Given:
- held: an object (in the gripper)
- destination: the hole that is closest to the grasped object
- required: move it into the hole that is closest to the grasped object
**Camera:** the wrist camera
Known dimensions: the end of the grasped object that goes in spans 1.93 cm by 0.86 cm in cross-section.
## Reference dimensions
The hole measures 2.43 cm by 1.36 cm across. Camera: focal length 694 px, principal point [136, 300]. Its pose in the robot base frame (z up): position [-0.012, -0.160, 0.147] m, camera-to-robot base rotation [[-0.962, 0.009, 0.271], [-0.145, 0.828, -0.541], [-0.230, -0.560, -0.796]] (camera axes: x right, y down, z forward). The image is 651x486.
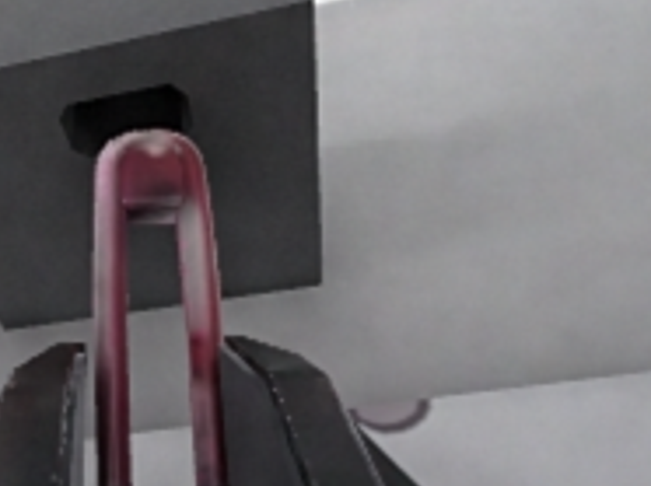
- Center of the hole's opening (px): [126, 122]
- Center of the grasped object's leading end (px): [149, 138]
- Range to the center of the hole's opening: 13.5 cm
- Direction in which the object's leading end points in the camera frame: [-0.02, -0.91, 0.41]
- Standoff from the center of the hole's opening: 7.6 mm
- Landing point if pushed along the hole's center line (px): [148, 110]
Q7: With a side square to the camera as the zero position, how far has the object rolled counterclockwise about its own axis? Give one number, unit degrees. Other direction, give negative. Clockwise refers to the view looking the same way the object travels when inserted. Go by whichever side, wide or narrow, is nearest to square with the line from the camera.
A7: -3
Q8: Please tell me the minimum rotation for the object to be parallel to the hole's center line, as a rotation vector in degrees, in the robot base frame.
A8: [11, 2, 2]
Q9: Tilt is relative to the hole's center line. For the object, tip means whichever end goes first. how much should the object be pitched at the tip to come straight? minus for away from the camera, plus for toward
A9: -11°
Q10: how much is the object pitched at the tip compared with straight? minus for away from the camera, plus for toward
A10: +11°
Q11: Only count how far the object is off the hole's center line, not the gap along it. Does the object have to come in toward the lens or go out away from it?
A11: out
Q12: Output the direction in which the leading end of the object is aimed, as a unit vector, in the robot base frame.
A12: [0.13, -0.97, 0.19]
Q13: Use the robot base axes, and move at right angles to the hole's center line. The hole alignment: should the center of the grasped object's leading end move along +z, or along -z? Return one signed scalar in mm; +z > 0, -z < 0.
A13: -1.9
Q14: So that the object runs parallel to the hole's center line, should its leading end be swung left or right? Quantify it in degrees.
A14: 1° right
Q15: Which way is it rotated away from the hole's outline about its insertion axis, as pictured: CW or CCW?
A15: CW
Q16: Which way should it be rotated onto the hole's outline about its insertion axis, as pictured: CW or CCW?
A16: CCW
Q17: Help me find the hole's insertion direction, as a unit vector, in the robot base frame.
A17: [0.16, -0.99, 0.00]
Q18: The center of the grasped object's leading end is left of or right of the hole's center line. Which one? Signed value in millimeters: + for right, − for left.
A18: 4.1
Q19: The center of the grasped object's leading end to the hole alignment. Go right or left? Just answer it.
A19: Left
